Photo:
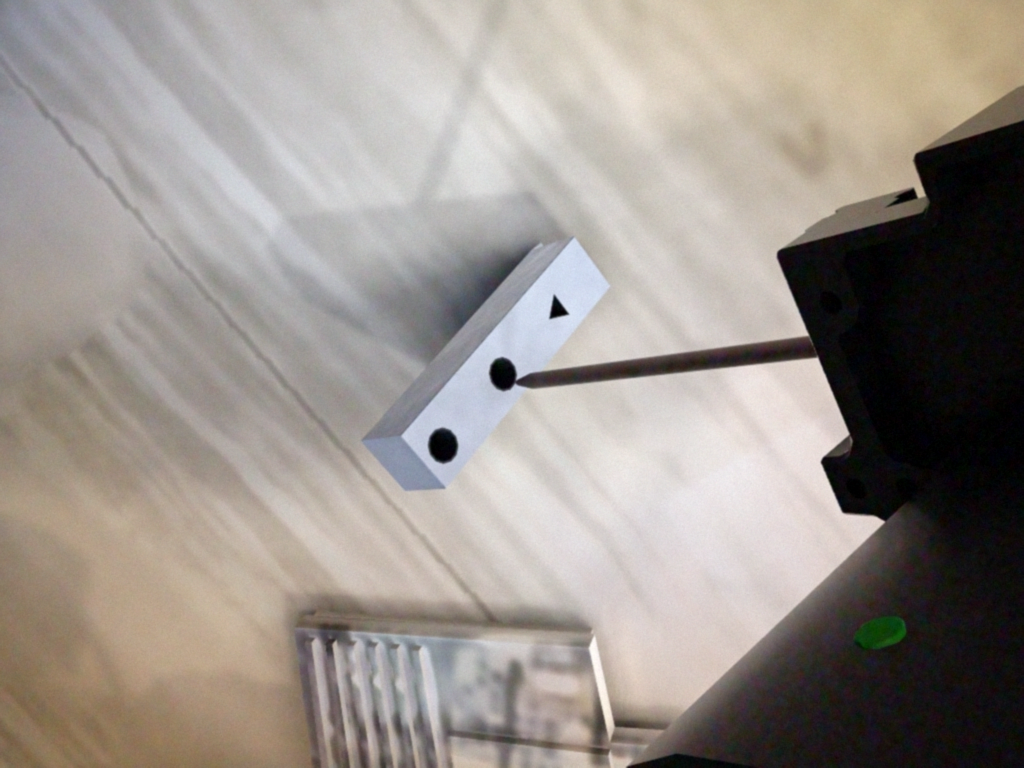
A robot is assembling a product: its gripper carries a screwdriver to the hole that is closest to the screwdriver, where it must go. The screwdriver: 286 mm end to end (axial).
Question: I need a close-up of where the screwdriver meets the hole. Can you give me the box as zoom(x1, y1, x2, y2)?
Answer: zoom(470, 330, 590, 450)
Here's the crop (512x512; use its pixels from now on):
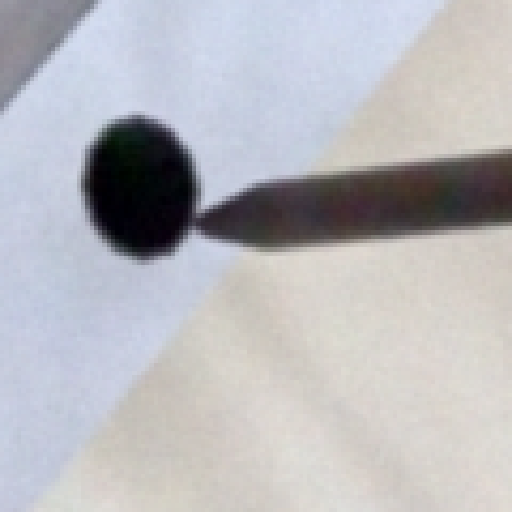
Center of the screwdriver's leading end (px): (199, 225)
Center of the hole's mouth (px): (141, 188)
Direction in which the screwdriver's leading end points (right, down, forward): [-0.54, 0.07, 0.84]
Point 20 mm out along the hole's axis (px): (311, 155)
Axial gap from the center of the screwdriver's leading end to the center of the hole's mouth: 6 mm
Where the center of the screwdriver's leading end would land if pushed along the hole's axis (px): (146, 235)
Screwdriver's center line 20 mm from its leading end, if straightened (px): (375, 193)
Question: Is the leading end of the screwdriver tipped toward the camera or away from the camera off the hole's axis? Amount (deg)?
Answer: Away, 4°
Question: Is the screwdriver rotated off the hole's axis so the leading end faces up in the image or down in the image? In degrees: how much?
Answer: Up, 2°
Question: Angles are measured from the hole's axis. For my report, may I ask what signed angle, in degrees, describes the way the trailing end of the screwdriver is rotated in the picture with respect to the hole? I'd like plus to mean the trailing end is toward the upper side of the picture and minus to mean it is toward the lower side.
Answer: -2°
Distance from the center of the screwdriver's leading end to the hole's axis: 3 mm
